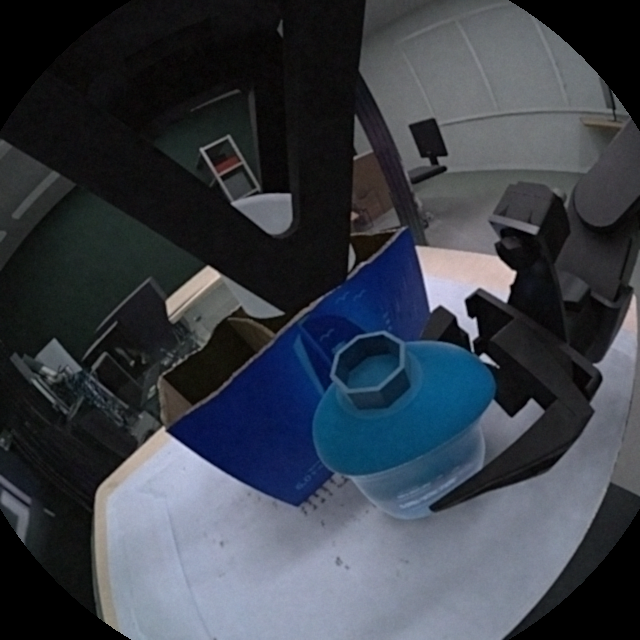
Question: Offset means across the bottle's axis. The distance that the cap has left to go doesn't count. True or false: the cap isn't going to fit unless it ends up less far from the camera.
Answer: True

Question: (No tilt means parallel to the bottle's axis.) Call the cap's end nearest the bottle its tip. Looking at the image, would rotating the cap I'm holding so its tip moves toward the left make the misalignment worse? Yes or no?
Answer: Yes

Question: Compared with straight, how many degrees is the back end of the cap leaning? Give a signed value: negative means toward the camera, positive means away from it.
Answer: -2°

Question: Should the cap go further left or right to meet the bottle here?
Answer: right

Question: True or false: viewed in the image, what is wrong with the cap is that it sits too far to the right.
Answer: False
